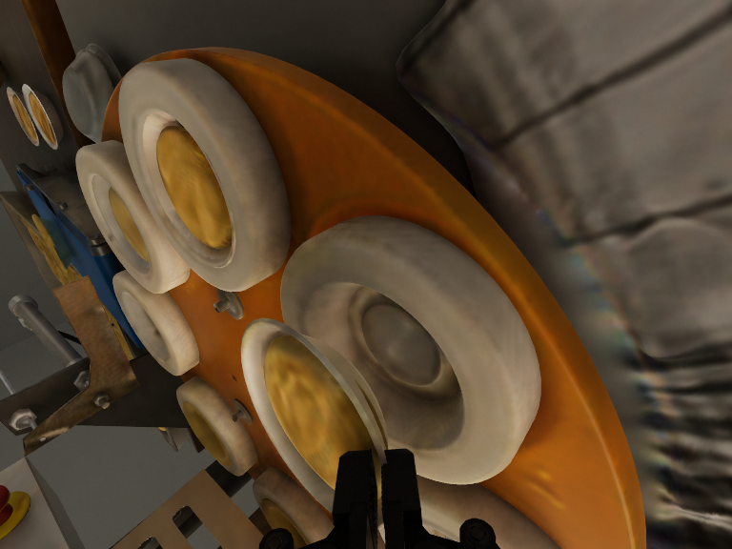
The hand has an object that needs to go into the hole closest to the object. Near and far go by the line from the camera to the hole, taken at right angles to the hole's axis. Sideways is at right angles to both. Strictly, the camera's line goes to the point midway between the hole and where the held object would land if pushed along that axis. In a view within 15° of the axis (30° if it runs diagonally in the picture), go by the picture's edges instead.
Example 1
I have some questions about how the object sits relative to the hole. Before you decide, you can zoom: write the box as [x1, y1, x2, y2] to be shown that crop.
[230, 180, 510, 460]
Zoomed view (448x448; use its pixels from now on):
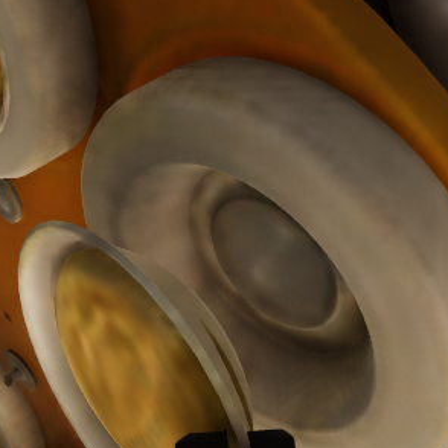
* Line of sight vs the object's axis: 63°
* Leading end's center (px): x=171, y=352
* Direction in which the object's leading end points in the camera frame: [0.69, -0.35, 0.63]
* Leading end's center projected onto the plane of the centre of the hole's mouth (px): x=219, y=308
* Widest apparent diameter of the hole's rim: 322 px
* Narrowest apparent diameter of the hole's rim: 170 px
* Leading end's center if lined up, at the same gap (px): x=185, y=348

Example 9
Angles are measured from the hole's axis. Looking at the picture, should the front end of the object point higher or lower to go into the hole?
higher

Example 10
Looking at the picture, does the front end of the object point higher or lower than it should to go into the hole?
lower
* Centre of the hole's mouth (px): x=233, y=303

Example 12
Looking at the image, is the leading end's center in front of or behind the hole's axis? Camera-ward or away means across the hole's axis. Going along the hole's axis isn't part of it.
Behind
